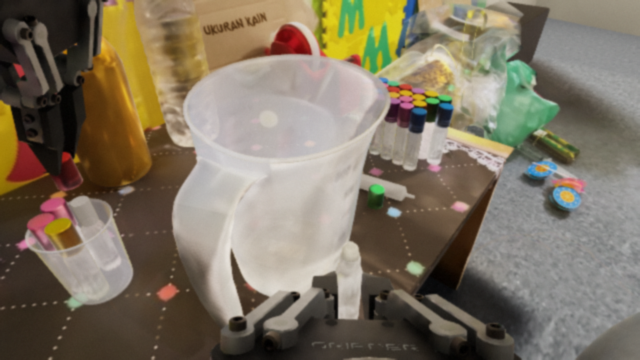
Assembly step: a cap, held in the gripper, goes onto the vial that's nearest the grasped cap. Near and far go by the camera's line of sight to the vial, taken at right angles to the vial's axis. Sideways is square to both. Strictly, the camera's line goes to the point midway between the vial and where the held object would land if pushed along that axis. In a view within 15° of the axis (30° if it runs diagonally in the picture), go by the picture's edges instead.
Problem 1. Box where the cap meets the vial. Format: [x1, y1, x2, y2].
[30, 130, 130, 230]
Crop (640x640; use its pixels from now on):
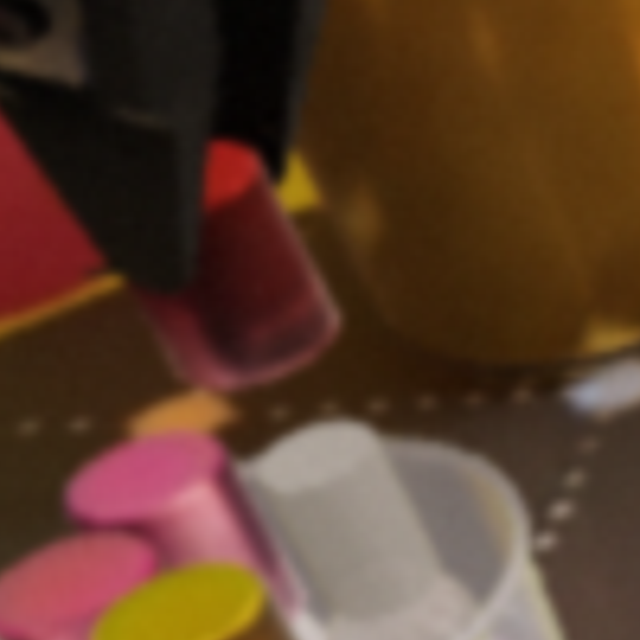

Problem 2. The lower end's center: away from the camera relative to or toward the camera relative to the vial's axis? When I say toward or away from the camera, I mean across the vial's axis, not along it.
Away

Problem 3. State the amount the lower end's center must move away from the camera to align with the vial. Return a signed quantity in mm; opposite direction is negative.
-6.1

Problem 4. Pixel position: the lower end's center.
(258, 343)

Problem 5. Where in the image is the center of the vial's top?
(316, 455)

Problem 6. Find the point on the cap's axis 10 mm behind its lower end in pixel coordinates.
(222, 274)

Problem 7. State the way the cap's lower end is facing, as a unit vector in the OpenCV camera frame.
[0.00, 0.79, 0.61]

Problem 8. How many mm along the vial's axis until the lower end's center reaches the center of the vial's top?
13.1 mm

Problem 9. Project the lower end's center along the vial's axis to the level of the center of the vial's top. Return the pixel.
(304, 429)
